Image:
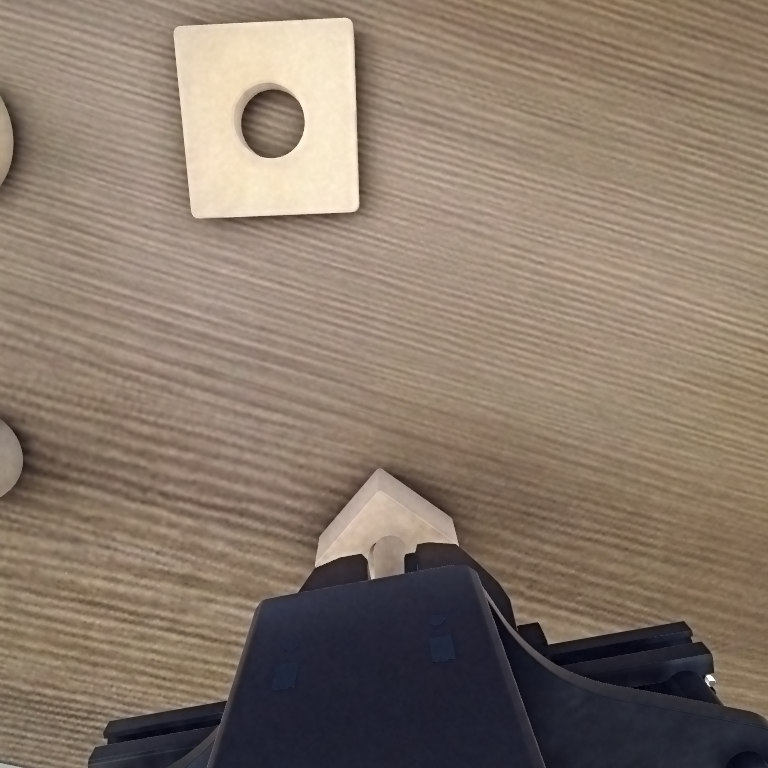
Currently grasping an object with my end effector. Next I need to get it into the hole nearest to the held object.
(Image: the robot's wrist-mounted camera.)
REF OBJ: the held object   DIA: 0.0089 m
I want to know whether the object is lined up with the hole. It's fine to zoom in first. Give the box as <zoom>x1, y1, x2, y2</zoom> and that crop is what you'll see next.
<zoom>320, 450, 480, 610</zoom>
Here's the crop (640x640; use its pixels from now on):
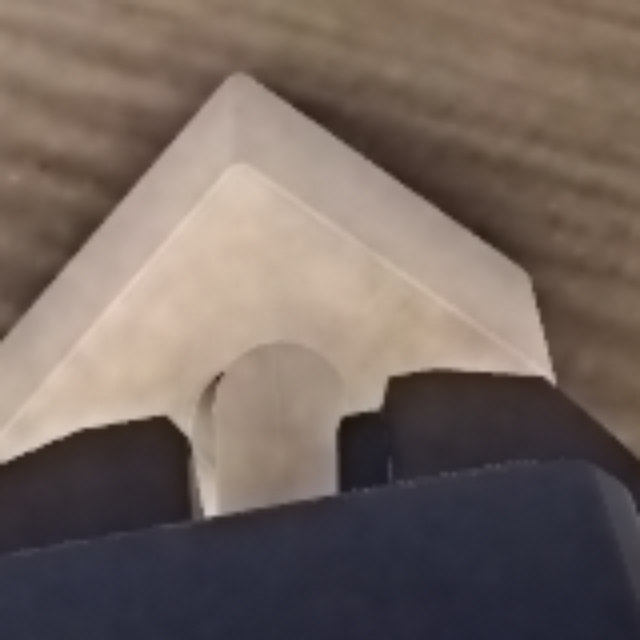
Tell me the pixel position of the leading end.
(280, 399)
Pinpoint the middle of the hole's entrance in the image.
(260, 427)
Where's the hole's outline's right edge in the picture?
(330, 424)
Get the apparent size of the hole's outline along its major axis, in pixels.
138 px
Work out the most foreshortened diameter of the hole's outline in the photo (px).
123 px
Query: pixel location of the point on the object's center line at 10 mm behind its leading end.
(286, 470)
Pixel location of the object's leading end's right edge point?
(347, 396)
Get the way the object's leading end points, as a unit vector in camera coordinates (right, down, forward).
[-0.03, -0.20, 0.98]
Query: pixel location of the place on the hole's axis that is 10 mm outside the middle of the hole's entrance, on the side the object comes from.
(263, 502)
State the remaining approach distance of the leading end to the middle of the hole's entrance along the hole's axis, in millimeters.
9 mm
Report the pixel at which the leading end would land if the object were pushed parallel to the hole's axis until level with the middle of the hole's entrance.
(277, 335)
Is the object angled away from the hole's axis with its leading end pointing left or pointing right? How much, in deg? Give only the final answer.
left, 1°
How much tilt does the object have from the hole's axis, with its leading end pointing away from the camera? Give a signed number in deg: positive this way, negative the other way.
3
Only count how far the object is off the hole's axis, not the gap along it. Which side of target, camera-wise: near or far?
Near.
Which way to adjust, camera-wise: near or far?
Far.
